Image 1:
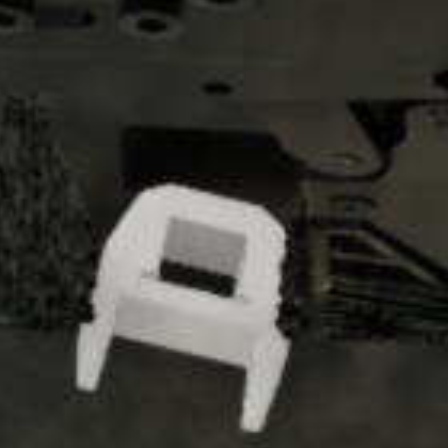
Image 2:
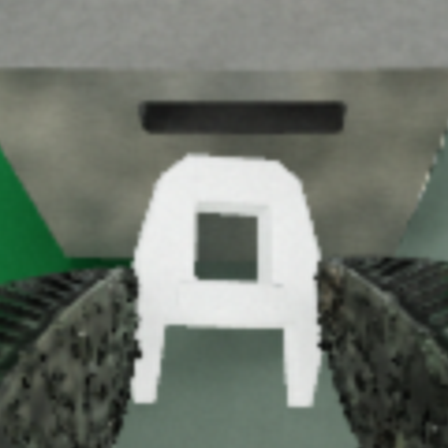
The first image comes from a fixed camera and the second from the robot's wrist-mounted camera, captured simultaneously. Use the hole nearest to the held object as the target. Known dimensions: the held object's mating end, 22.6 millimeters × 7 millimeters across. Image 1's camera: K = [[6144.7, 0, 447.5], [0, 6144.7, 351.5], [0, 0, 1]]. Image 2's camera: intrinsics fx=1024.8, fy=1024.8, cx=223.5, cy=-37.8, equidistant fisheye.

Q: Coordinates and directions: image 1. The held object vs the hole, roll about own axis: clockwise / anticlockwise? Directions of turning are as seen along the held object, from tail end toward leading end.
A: clockwise
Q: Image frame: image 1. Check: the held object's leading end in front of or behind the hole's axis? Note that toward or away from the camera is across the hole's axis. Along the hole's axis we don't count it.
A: behind
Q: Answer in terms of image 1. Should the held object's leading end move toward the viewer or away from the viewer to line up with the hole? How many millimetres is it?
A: 4.0 mm toward
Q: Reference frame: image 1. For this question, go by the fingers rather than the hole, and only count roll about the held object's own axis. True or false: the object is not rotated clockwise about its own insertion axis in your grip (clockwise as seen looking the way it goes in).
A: False
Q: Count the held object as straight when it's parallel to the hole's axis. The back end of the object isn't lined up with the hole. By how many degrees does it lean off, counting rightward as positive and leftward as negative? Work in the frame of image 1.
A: +2°
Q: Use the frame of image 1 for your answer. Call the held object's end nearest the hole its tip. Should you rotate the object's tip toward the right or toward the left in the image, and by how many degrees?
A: Toward the right, 2°
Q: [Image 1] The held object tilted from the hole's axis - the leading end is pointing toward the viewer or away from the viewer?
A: toward
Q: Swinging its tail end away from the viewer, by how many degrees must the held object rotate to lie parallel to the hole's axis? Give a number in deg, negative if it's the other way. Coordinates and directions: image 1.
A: -7
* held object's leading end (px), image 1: (210, 214)
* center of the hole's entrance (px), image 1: (230, 166)
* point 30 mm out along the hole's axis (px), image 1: (191, 314)
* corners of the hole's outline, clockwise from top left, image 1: (119, 124), (339, 137), (340, 208), (122, 194)
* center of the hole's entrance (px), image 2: (242, 118)
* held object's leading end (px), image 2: (228, 163)
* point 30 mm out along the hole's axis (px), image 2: (238, 359)
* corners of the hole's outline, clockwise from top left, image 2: (135, 101), (347, 101), (341, 133), (143, 133)
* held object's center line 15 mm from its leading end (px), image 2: (226, 282)
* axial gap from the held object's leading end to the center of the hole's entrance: 4.5 mm
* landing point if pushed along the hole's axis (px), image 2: (229, 130)
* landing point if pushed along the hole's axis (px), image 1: (216, 192)
